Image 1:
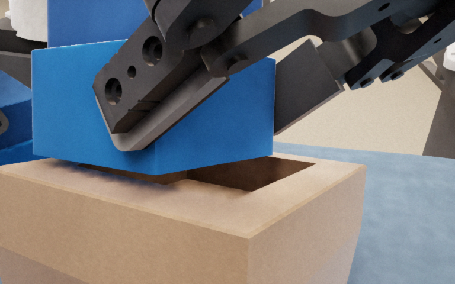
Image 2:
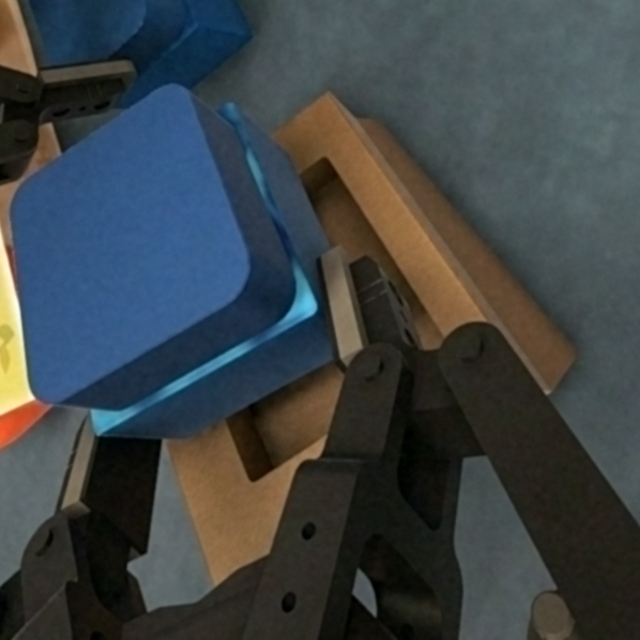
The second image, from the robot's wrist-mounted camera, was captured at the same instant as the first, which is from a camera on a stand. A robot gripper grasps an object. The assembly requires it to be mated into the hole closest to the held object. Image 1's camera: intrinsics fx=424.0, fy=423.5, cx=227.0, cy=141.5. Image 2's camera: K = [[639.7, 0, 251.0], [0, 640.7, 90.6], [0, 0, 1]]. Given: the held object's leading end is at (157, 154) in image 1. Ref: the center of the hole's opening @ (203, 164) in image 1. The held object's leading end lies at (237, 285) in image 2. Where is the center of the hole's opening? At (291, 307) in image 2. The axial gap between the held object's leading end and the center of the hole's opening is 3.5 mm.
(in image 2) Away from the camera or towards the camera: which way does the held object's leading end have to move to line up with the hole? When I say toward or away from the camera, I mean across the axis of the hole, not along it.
Towards
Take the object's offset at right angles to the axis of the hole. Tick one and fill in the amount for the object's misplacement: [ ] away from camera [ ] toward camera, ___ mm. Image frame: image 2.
Away from camera, 17.3 mm
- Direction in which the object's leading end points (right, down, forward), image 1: [-0.02, 1.00, 0.10]
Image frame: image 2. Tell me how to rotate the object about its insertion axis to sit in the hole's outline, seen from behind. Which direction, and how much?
Counterclockwise, 5 degrees
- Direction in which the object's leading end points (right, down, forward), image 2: [0.47, 0.45, 0.76]
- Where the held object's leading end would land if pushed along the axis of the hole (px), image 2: (243, 287)
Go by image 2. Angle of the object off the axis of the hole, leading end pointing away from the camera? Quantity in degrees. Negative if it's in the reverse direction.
0
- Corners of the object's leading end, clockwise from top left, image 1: (30, 154), (159, 142), (274, 154), (155, 175)
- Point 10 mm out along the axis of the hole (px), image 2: (275, 302)
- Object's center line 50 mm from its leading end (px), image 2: (137, 241)
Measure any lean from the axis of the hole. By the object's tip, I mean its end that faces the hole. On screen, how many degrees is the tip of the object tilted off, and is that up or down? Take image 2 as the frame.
3°, down
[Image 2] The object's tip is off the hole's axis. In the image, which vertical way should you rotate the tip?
Up
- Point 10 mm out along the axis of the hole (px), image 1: (204, 138)
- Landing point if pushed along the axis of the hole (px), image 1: (157, 163)
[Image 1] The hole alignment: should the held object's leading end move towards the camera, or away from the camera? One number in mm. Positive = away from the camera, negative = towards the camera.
0.2
